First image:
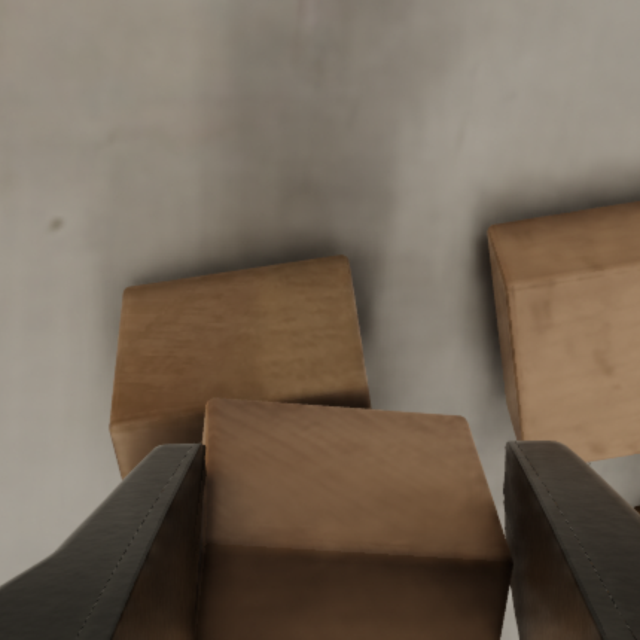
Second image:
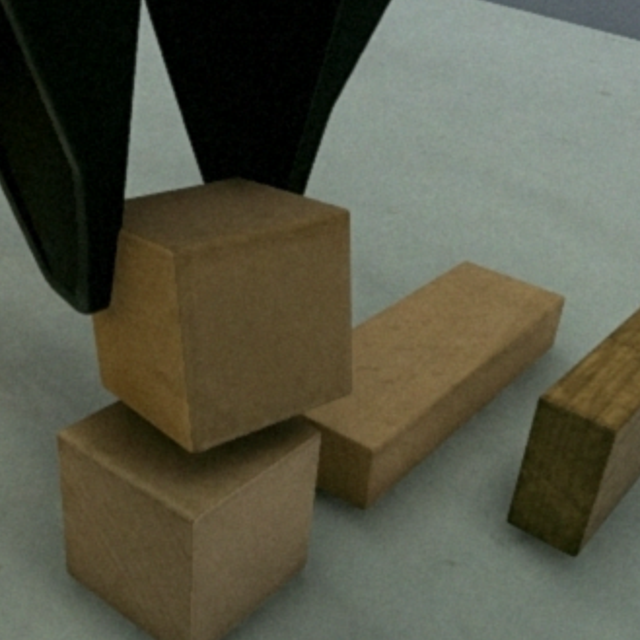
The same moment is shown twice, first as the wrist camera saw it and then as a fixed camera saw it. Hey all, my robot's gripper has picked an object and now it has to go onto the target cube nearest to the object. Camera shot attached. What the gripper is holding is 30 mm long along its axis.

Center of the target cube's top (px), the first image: [258, 508]
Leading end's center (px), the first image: [323, 519]
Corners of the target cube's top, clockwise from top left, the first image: [105, 426], [369, 386], [398, 583], [154, 620]
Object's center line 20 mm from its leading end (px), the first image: [335, 622]
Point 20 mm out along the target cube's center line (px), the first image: [262, 633]
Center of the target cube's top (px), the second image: [192, 430]
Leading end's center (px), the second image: [225, 391]
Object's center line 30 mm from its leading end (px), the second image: [210, 208]
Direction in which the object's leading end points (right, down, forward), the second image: [0.03, 0.91, 0.41]
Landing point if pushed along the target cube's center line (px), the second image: [224, 410]
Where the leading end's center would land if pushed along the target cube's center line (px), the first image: [321, 497]
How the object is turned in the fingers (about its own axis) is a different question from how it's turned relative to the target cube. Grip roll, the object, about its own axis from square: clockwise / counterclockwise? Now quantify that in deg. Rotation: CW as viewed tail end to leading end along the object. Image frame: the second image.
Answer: Clockwise, 8°
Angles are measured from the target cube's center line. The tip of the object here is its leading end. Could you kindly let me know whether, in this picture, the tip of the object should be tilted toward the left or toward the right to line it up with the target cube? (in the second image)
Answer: The tip should be tilted toward the left.
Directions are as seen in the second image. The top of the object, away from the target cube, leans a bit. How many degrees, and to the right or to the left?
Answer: 6° to the left
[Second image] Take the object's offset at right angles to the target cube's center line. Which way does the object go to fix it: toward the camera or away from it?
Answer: Toward the camera, 5.7 mm.
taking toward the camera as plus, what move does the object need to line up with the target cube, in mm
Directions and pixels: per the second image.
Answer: +5.7 mm
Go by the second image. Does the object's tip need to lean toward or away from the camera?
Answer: It needs to lean away from the camera.
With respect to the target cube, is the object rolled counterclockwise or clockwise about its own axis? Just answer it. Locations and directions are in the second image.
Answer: Clockwise
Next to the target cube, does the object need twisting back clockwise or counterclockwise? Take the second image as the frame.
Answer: counterclockwise
